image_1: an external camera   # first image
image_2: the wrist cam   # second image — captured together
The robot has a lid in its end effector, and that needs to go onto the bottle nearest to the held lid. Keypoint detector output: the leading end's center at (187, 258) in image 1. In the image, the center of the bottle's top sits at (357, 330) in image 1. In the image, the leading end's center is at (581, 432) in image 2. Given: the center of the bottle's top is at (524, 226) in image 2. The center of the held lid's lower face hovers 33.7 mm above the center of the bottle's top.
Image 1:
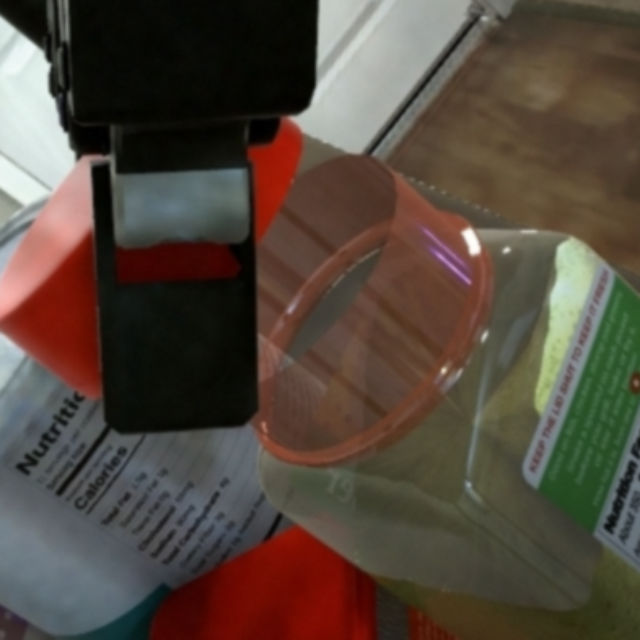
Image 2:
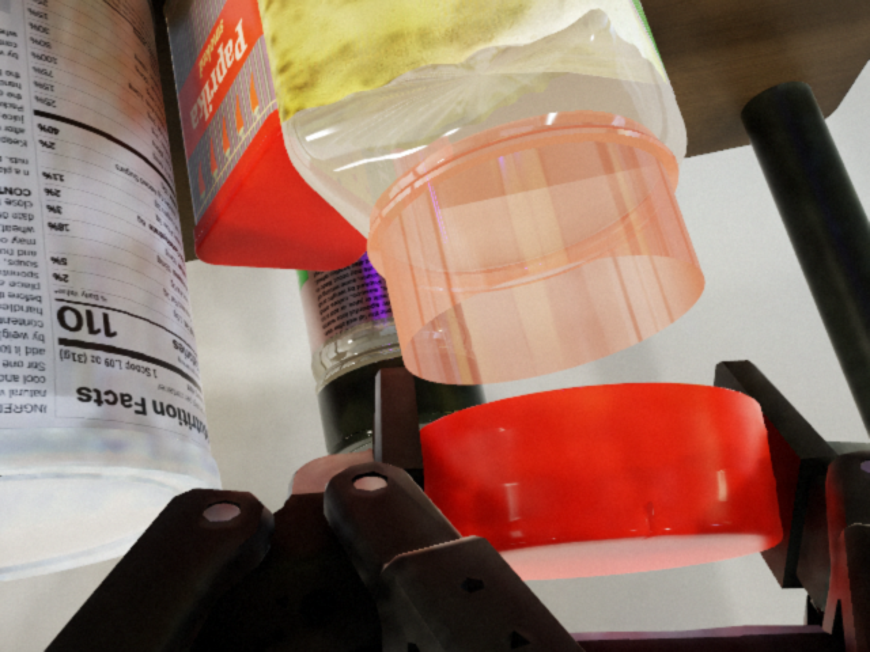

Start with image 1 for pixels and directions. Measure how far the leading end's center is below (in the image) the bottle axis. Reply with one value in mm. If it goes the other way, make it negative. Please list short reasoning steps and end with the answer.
Leading end at (187, 258), bottle at (357, 330)
Gap along the axis ≈ 33.7 mm
Pushed straight on, it lands at (329, 370)
Its miss has a component of 49.3 px down in the image
Scale that way ≈ 5.82 px/mm
Offset = 49.3 / 5.82 = 8.5 mm
=> 8.5

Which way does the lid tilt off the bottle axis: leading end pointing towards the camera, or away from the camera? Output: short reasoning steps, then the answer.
If it were straight, the lid would be seen about 67° from end-on
It's seen about 75° from end-on
Its rear end leans 75 - 67 = 8° away from the camera, so its leading end points towards the camera
=> Towards
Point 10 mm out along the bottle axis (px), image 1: (317, 297)
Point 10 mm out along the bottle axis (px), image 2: (539, 280)
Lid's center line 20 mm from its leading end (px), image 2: (597, 560)
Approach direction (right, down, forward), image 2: [-0.22, -0.91, 0.36]
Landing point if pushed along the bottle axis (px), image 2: (528, 247)

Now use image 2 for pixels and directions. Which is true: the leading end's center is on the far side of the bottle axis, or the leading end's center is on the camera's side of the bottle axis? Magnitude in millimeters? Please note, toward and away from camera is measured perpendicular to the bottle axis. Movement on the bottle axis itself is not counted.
Far side, 8.6 mm

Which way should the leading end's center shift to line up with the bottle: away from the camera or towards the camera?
Towards
